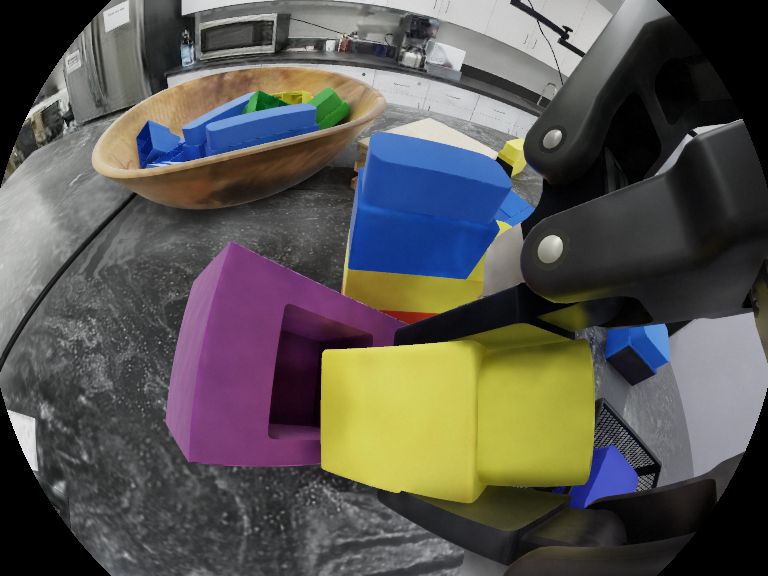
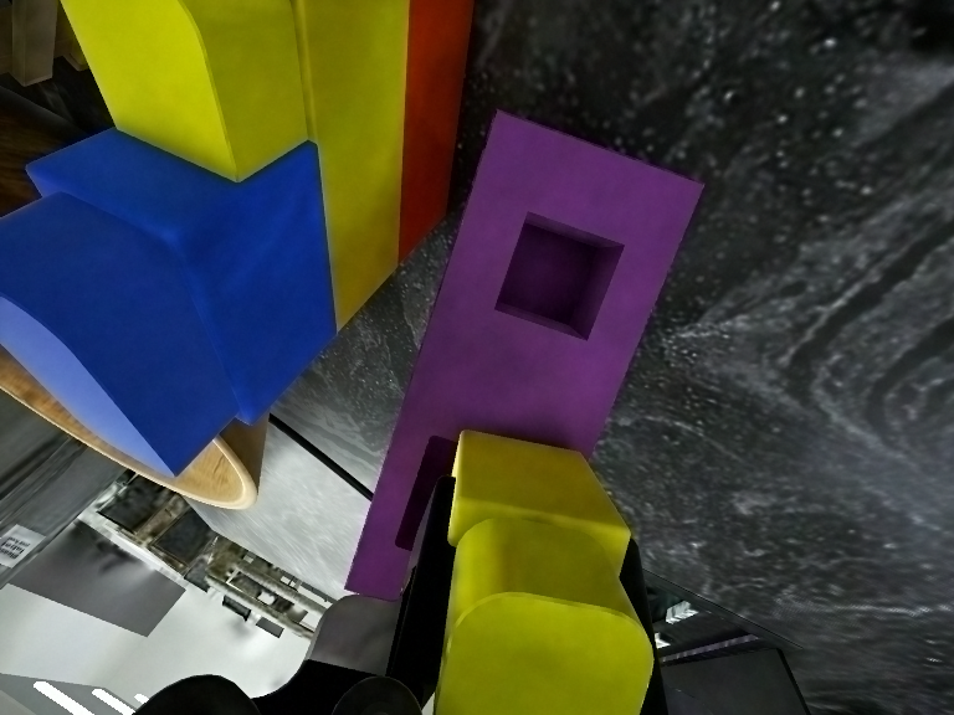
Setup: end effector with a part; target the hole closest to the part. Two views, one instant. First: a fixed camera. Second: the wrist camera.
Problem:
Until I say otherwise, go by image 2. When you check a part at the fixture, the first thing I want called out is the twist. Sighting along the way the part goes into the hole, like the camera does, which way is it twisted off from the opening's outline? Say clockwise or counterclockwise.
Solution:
counterclockwise

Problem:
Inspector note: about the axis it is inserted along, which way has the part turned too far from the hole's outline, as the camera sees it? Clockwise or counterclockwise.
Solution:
counterclockwise

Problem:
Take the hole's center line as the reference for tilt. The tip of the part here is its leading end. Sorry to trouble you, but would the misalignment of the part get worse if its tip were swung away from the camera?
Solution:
Yes

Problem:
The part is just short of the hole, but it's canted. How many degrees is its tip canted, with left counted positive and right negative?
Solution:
+2.2°

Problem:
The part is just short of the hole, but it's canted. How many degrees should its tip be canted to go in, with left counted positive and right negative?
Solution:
-2.2°

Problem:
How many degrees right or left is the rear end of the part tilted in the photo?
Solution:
2.2° right.

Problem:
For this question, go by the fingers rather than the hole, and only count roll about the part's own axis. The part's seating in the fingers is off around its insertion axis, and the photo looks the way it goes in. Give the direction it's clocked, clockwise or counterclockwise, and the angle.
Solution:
counterclockwise, 8.6°

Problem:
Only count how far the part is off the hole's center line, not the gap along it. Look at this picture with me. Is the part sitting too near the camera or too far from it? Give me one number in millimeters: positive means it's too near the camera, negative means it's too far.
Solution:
+6 mm

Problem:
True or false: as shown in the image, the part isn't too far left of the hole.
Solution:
True

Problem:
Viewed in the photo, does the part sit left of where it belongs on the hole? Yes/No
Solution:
No

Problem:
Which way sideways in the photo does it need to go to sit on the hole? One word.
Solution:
left
